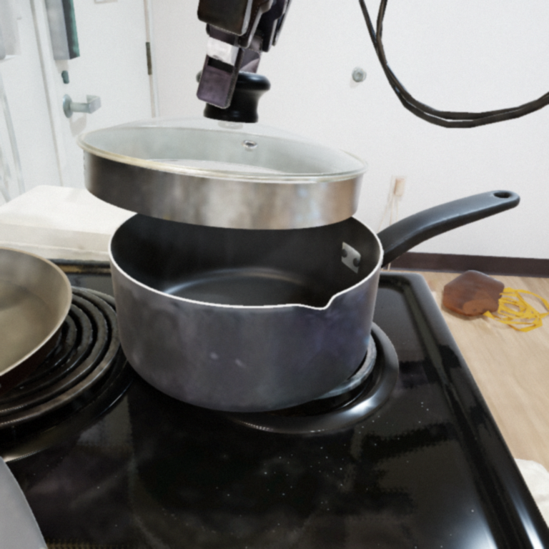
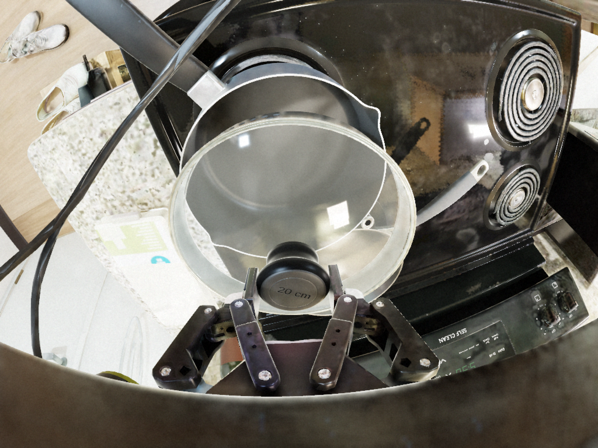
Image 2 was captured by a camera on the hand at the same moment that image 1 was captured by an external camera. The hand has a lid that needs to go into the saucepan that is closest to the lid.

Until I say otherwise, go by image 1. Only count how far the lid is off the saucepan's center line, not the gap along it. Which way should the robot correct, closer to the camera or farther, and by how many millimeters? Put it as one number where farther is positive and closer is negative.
-5.4 mm
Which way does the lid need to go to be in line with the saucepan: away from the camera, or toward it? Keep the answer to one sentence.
It needs to go toward the camera.
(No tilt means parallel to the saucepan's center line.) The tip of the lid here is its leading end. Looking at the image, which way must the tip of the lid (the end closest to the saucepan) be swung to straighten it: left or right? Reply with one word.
right
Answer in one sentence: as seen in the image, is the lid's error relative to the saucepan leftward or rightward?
Its error is leftward.
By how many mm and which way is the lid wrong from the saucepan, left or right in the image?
16.4 mm left
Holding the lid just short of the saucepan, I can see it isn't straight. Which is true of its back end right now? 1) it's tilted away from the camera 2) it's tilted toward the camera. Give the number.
1
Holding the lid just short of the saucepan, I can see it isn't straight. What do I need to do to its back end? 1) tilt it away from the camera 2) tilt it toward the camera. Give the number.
2
